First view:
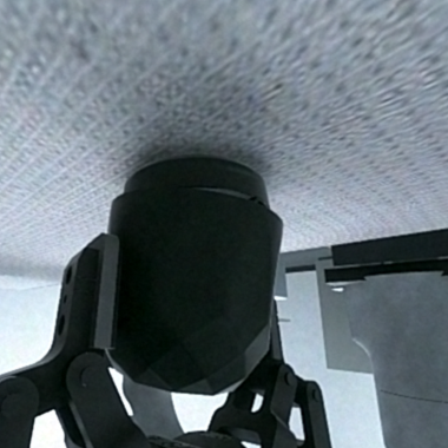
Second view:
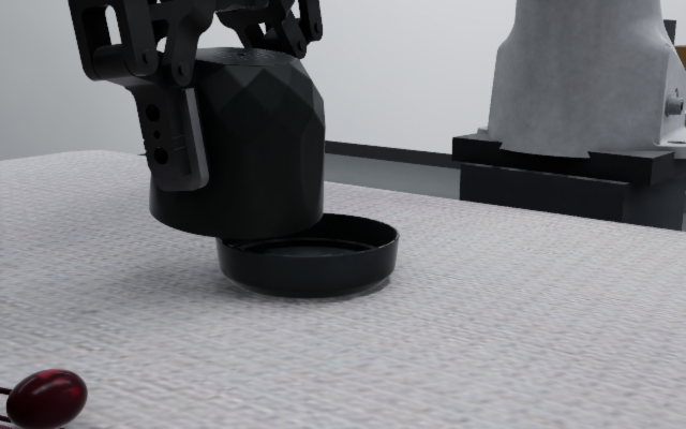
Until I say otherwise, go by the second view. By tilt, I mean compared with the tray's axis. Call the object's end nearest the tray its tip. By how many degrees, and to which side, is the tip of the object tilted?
3° to the left

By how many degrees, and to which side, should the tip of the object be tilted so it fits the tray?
3° to the right

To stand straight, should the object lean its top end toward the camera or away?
away

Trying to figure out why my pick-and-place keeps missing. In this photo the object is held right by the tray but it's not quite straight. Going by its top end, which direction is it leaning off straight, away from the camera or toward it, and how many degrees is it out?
Toward the camera, 7°

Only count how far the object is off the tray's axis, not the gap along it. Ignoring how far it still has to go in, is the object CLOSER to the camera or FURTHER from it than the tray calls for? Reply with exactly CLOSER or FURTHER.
CLOSER

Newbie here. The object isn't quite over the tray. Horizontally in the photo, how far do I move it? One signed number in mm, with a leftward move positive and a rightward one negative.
-31 mm

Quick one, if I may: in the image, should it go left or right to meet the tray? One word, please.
right

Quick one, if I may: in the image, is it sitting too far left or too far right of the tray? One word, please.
left
